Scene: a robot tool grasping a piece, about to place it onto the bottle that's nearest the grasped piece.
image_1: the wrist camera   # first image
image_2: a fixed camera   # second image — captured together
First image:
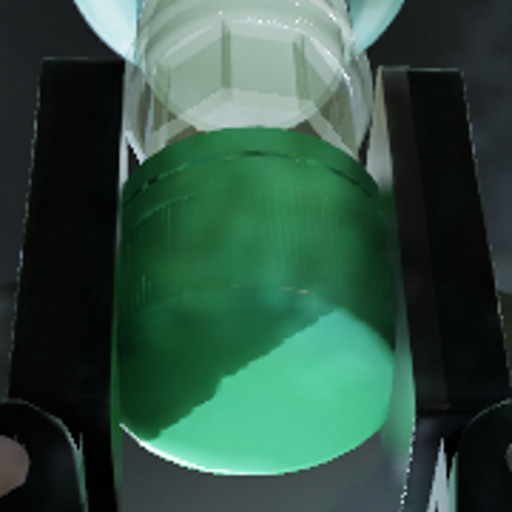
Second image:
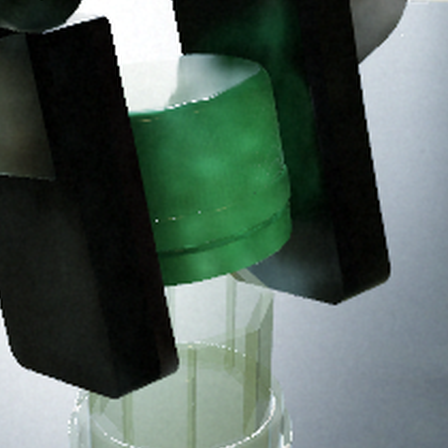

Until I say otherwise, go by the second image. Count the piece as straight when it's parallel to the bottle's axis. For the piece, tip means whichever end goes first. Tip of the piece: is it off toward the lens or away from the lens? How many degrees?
Toward the lens, 11°
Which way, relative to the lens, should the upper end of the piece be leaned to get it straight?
Toward the lens
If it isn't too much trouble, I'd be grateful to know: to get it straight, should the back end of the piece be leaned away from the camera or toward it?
Toward
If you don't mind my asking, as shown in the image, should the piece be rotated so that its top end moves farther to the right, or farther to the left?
Its top end should move 10° farther to the right.
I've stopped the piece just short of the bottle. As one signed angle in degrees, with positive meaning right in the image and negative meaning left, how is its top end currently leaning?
-10°
